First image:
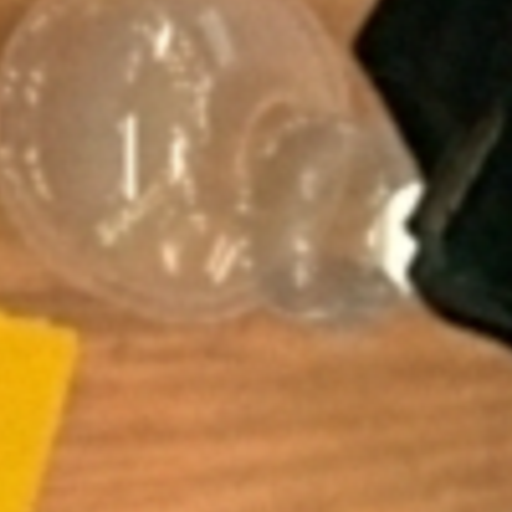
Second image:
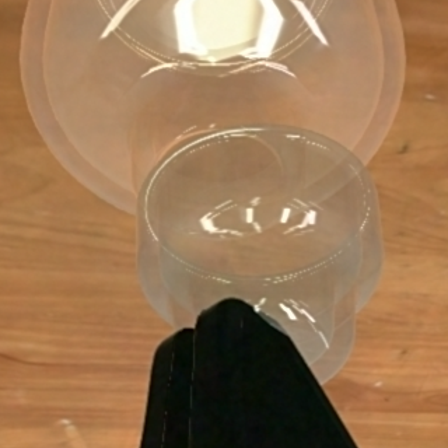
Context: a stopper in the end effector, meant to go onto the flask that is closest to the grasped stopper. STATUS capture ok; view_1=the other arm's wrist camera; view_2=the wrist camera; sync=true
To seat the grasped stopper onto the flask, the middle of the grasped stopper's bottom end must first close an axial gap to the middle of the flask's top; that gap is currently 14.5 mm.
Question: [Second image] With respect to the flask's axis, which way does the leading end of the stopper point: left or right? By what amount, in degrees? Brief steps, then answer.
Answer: Leading end at [258, 208]
20 mm back along its center line: [264, 306]
If it were straight, that would be at [263, 302]
The difference has a component of 0.2 px right
At about 6.71 px/mm, that's 0.2 / 6.71 = 0.0 mm
Its tail end leans asin(0.0 / 20) = 0° that way
So: 0°

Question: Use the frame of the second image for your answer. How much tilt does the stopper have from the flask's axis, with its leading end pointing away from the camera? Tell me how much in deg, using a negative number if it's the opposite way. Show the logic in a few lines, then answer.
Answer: If it were straight, the stopper would be seen about 44° from end-on
It's seen about 47° from end-on
Its tail end leans 47 - 44 = 3° farther from the camera, so its leading end points closer to the camera
So: -3

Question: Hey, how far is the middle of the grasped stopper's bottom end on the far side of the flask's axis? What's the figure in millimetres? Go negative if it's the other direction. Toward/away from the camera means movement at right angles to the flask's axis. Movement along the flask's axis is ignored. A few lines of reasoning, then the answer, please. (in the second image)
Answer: The second image: leading end at [258, 208], flask at [219, 185]
The first image: leading end at [313, 218], flask at [291, 159]
Let g be the gap along the axis, d the offset away from the second image's camera, and s the offset to the right in the second image
s ≈ 6.2 mm
In the second image it looks 3.8 mm out along the axis: 0.68 g + 0.73 d - 0.02 s = 3.8
In the first image it looks 9.7 mm across the axis (down is positive): -0.95 d + 0.3 s = 9.7
Solving: g = 14.6 mm, d = -8.3 mm
So: -8.3

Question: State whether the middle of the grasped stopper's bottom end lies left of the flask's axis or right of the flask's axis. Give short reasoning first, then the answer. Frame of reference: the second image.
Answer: Leading end at [258, 208], flask at [219, 185]
Gap along the axis ≈ 14.5 mm
Pushed straight on, it lands at [254, 149]
Its miss has a component of 36.1 px right
Scale that way ≈ 5.78 px/mm
Offset = 36.1 / 5.78 = 6.2 mm
So: right
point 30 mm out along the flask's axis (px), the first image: [387, 180]
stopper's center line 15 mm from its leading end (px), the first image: [361, 227]
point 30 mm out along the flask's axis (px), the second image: [223, 316]
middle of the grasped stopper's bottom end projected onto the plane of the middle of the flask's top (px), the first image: [269, 207]
